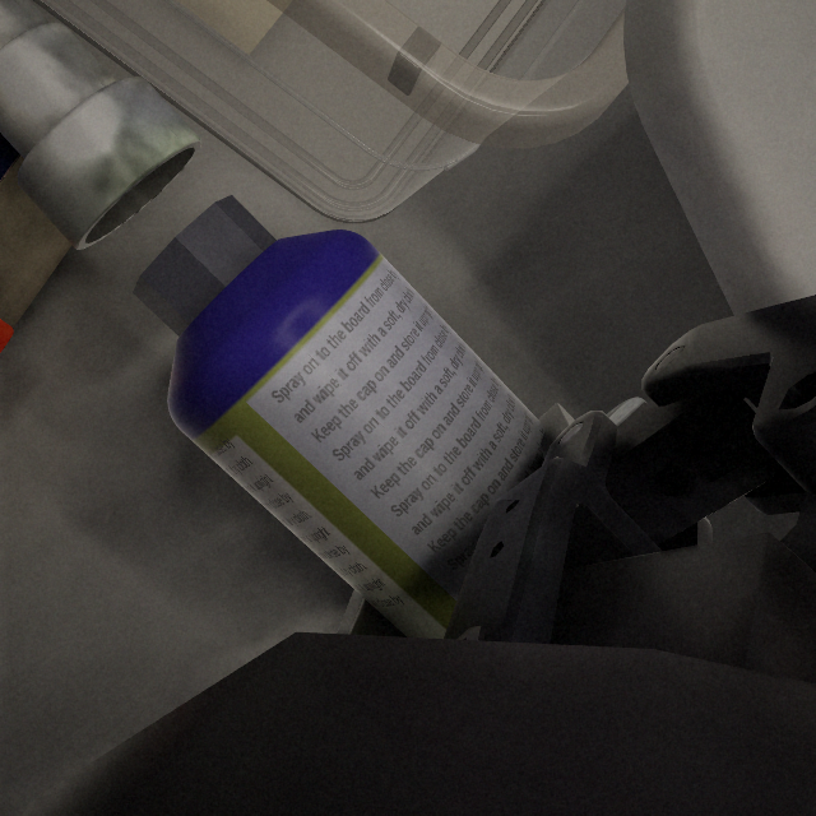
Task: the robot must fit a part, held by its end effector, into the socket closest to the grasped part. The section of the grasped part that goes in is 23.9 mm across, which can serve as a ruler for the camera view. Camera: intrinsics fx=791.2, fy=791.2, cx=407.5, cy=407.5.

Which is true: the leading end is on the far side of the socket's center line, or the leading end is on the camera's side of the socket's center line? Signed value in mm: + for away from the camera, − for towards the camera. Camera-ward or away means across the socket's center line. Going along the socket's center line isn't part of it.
-5.8
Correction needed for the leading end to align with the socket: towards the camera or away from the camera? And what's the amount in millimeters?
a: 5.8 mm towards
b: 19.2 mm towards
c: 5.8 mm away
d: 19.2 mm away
c
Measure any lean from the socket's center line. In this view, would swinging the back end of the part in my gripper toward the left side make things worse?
No
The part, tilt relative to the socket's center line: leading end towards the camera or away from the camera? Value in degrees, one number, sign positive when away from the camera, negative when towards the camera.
4
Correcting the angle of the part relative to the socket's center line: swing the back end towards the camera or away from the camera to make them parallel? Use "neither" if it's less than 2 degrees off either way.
away
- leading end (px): (182, 243)
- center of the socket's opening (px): (140, 195)
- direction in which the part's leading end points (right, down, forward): [-0.69, -0.69, -0.21]
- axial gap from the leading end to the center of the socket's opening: 11.7 mm
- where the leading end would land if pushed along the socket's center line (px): (136, 193)
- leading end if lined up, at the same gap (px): (185, 243)
